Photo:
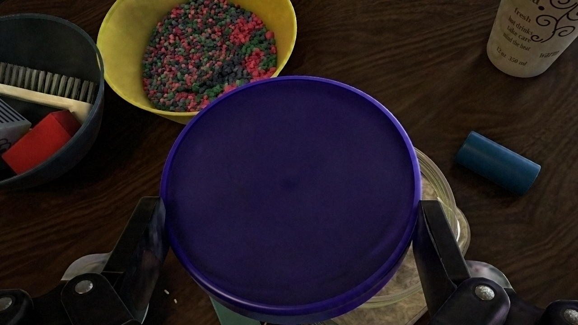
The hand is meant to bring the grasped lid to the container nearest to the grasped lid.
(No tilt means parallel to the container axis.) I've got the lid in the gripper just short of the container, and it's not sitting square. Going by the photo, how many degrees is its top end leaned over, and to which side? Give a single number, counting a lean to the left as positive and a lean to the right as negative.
1.6°
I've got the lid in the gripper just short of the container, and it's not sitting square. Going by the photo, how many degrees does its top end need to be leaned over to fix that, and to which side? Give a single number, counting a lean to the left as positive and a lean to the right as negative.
-1.6°
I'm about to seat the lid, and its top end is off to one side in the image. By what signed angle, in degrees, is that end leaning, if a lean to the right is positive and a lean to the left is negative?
-1.6°
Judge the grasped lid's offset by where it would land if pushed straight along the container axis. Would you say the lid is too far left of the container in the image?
Yes
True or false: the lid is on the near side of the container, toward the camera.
True
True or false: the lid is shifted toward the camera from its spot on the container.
True
